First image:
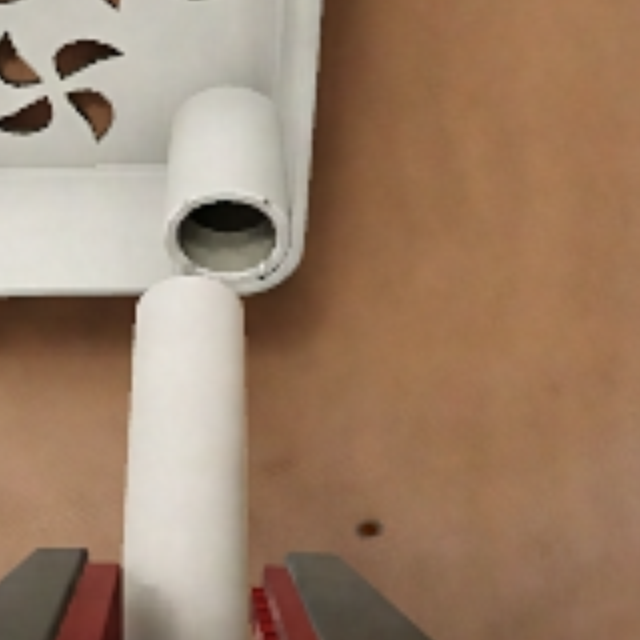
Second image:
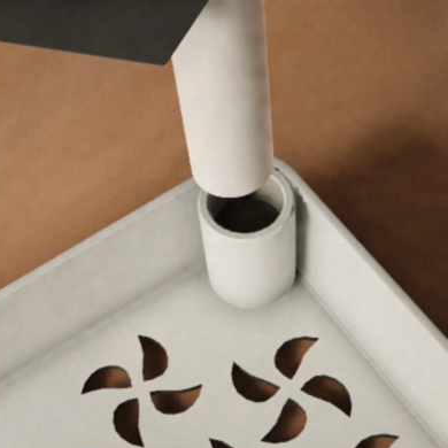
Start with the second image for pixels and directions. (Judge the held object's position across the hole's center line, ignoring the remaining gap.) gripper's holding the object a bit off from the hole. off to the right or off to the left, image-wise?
to the left
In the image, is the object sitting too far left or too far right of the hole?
Left
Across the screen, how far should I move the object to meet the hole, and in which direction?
2 mm to the right
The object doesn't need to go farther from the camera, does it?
Yes, it does.
